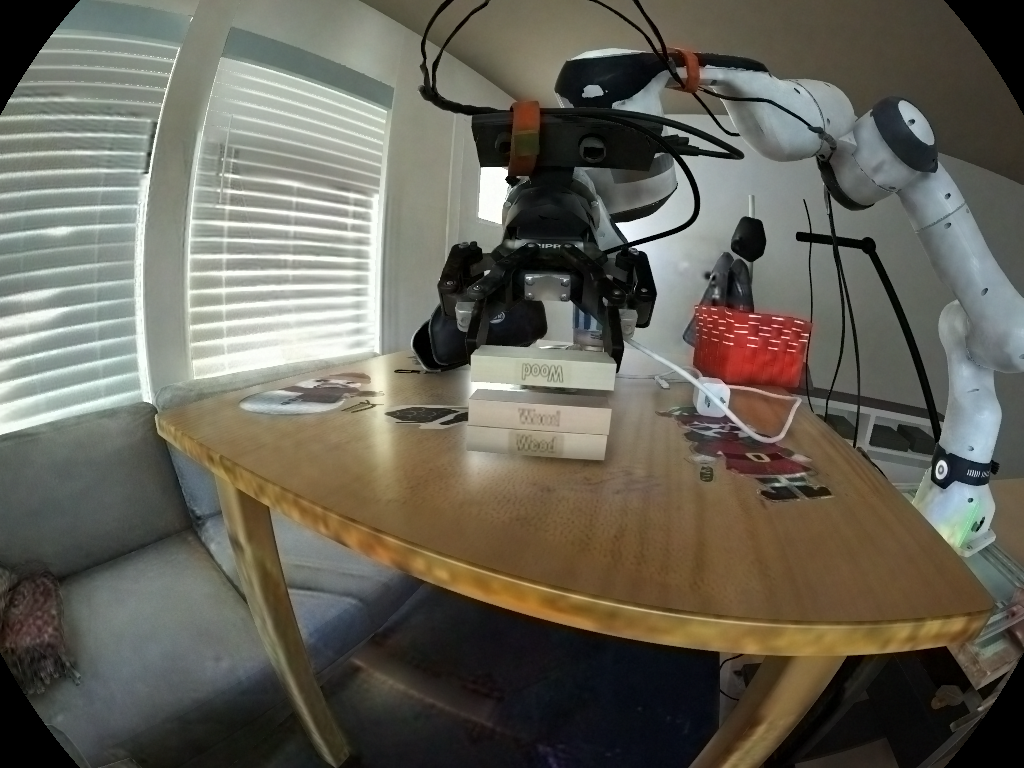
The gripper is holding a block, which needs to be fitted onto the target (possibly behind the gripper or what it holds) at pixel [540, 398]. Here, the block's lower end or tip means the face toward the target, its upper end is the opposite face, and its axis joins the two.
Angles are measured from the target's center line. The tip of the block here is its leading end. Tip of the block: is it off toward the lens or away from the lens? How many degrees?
Away from the lens, 5°
